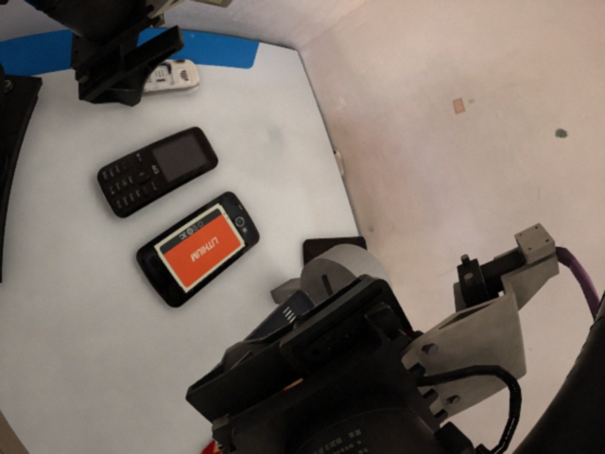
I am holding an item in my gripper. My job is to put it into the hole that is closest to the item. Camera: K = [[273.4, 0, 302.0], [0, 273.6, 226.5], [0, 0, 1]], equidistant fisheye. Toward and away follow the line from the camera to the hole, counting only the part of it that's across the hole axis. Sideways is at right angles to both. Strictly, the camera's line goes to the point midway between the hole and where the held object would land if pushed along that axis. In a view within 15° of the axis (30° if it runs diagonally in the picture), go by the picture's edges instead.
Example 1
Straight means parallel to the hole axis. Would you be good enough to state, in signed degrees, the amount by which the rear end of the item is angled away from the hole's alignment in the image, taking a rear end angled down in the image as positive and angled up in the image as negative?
+10°

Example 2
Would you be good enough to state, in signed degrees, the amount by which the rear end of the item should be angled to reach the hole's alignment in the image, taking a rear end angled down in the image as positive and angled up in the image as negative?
-10°

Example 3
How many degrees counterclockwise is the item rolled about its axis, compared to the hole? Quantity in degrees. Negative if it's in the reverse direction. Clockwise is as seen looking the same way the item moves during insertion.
+5
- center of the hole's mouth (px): [333, 301]
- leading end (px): [315, 308]
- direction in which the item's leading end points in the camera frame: [0.59, -0.48, 0.65]
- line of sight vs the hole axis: 52°
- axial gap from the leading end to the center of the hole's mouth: 18 mm
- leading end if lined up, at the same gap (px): [320, 311]
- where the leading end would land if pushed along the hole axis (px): [329, 298]
